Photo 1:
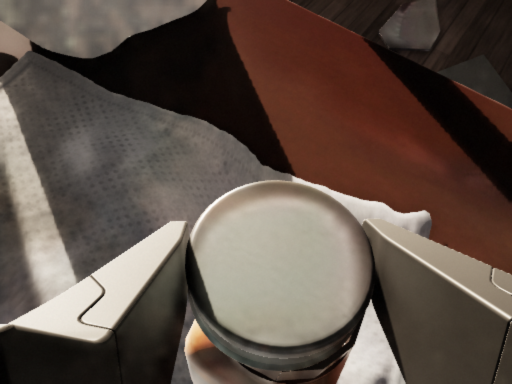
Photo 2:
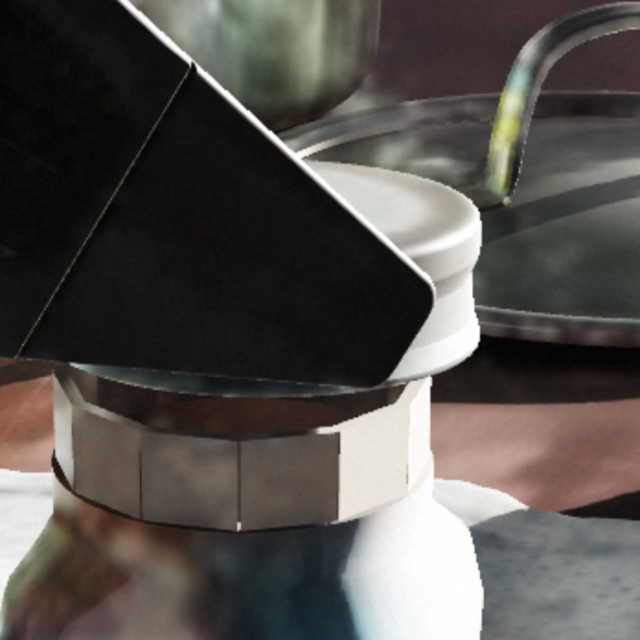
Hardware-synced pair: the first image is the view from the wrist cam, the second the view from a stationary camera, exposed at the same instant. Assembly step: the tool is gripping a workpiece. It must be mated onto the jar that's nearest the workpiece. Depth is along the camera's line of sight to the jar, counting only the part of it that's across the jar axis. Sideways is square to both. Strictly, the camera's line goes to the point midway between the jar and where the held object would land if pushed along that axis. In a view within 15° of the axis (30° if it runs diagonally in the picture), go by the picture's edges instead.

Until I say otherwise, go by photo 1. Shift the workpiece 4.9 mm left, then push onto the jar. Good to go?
Not yet. That move goes the wrong way. Tilt the workpiece's rear end 4° right, pivoting on its lower end. Move the workpiece 4.9 mm right. Then guide it straight on.
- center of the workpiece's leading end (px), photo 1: [276, 280]
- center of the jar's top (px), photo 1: [292, 294]
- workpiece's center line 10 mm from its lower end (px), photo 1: [279, 261]
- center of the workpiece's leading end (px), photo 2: [262, 335]
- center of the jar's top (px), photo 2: [242, 371]
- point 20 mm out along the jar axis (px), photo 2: [241, 167]
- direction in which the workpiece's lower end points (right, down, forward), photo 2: [-0.01, 0.93, 0.37]
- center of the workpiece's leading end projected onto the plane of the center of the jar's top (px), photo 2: [262, 354]
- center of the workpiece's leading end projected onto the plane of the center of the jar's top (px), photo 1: [274, 283]
